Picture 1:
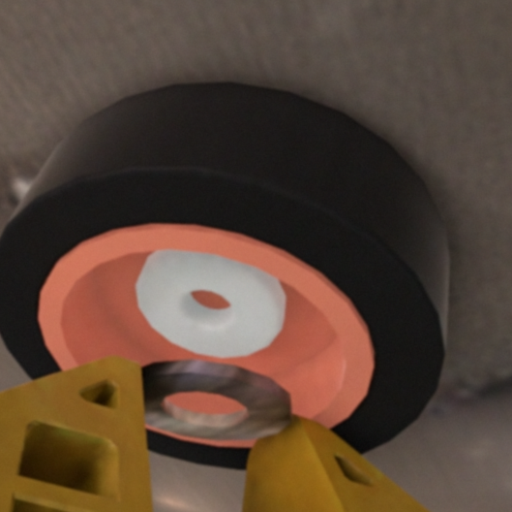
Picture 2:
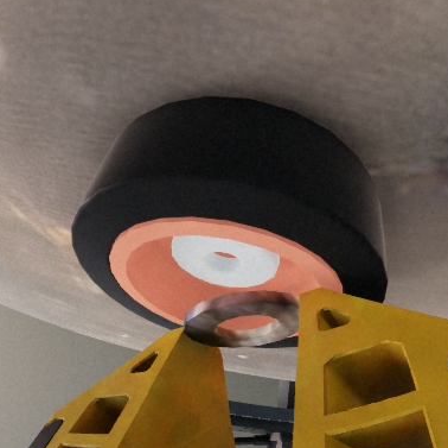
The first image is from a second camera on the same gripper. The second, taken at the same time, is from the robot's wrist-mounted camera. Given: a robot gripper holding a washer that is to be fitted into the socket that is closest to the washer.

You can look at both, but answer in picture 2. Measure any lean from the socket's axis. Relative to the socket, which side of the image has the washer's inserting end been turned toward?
Left

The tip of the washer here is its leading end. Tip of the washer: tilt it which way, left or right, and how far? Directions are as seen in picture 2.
13.4° to the right

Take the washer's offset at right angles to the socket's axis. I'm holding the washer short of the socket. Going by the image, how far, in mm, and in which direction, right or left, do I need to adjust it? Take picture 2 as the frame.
5.6 mm, left

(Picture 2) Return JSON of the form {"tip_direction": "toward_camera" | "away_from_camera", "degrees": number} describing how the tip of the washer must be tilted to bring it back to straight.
{"tip_direction": "toward_camera", "degrees": 1.7}

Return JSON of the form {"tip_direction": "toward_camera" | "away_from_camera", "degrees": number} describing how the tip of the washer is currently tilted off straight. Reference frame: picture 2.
{"tip_direction": "away_from_camera", "degrees": 1.7}
